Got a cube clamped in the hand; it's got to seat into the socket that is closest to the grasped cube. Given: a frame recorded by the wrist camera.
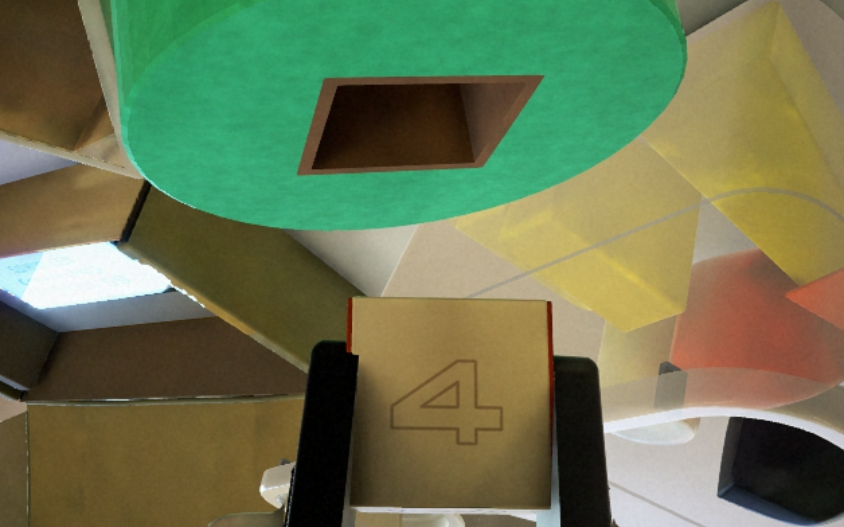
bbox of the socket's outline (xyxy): [311, 82, 527, 169]

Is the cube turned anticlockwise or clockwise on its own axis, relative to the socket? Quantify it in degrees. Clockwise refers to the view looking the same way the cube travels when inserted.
14.1° anticlockwise

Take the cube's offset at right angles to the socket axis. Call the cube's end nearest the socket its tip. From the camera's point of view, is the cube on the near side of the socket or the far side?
The near side.

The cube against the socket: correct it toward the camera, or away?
away

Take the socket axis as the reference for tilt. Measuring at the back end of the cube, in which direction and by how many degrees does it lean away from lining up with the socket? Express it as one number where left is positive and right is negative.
+10.6°
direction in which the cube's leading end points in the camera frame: [0.01, -0.97, 0.25]

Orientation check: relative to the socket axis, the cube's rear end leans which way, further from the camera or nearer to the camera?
further

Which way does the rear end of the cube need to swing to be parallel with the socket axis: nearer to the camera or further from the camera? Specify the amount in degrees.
2.0° nearer
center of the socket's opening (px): (413, 128)
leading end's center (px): (447, 318)
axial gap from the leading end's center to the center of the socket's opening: 37.4 mm
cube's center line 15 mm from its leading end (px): (446, 413)
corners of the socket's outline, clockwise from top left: (336, 85), (527, 82), (475, 162), (311, 169)
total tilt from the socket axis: 10.8°
